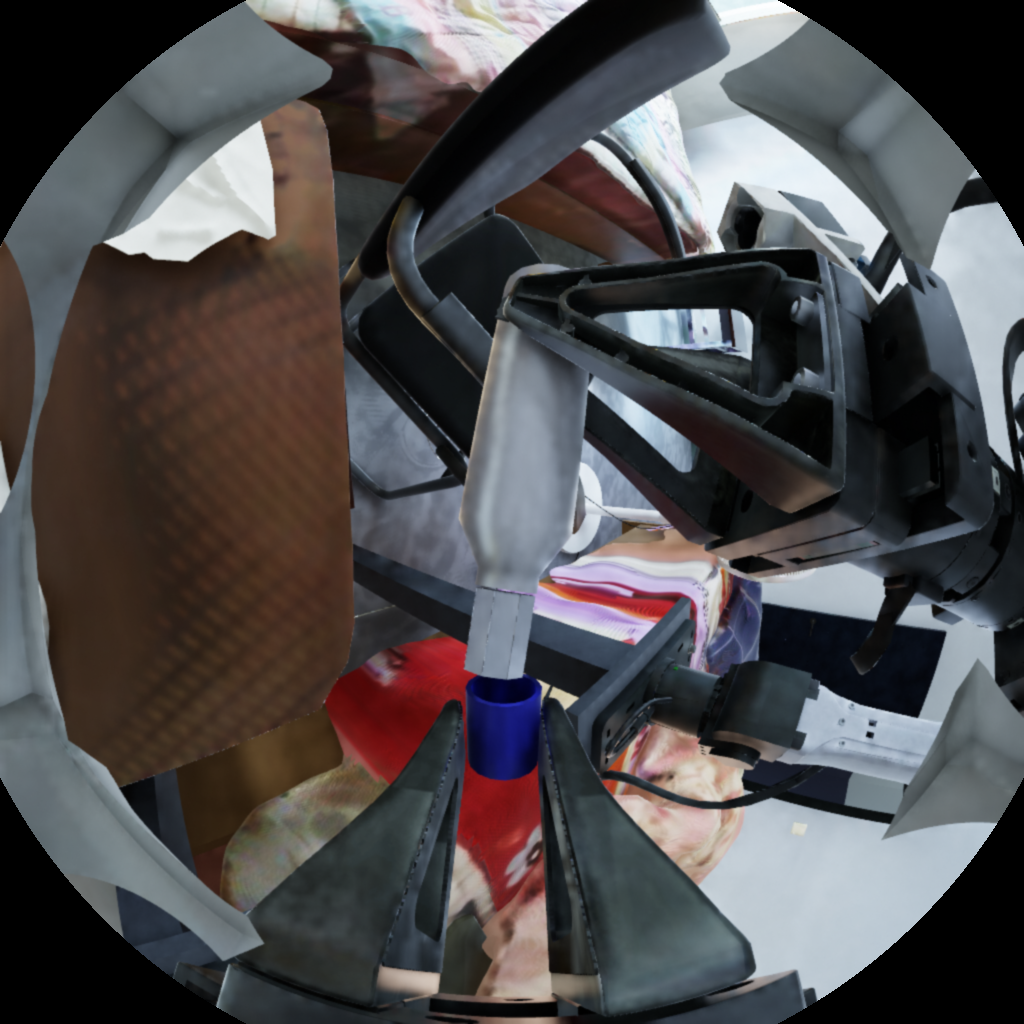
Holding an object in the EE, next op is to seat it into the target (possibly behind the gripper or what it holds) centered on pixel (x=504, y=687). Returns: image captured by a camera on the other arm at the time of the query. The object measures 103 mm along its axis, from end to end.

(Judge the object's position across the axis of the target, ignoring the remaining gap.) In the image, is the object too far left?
Yes

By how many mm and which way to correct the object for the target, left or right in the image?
2.6 mm right

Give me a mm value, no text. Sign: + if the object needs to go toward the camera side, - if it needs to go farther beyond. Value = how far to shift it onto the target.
-2.8

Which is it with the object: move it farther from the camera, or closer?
Move it farther from the camera, 2.8 mm.

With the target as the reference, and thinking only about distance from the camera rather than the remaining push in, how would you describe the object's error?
Closer to the camera than the target

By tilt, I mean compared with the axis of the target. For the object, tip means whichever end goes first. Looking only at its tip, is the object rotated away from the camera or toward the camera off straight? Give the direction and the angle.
Toward the camera, 13°

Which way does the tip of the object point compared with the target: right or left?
Left

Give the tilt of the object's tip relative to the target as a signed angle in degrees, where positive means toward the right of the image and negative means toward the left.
-8°

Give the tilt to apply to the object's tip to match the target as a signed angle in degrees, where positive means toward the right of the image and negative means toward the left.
+8°
